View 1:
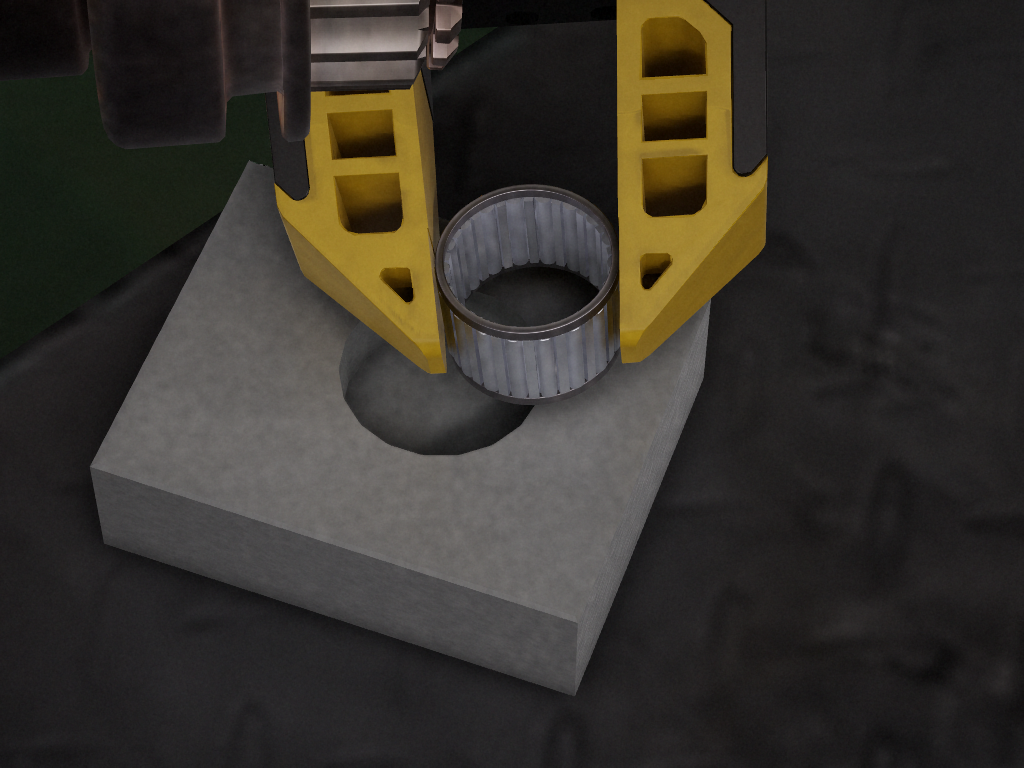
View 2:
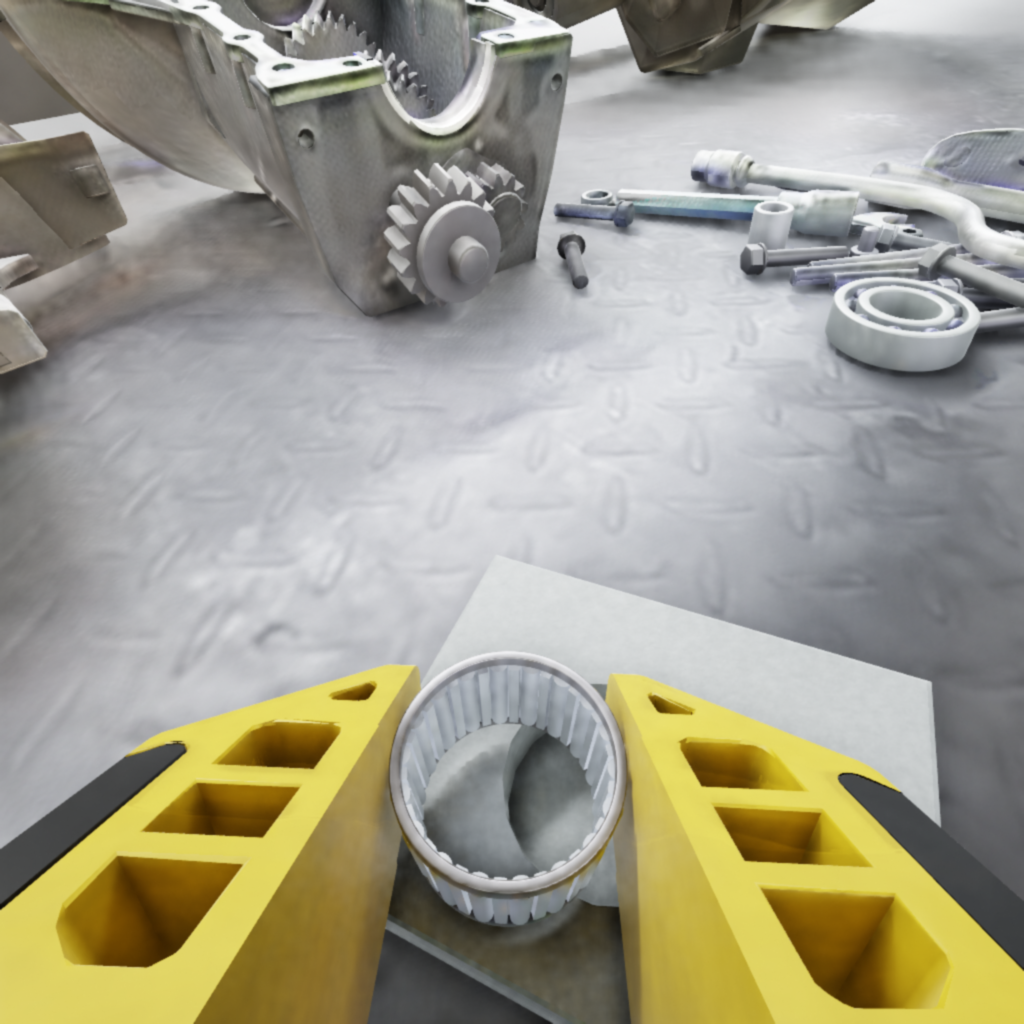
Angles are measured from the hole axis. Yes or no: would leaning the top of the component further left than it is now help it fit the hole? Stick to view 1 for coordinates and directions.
no

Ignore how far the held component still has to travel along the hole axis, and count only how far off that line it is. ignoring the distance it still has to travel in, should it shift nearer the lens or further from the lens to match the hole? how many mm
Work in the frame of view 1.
nearer the lens, 5.9 mm

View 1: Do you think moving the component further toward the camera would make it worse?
No

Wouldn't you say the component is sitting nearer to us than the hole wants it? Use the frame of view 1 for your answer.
No

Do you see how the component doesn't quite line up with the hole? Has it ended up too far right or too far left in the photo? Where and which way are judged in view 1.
It's ended up too far right.

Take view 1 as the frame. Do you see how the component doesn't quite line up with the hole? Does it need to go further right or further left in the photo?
It needs to go further left.
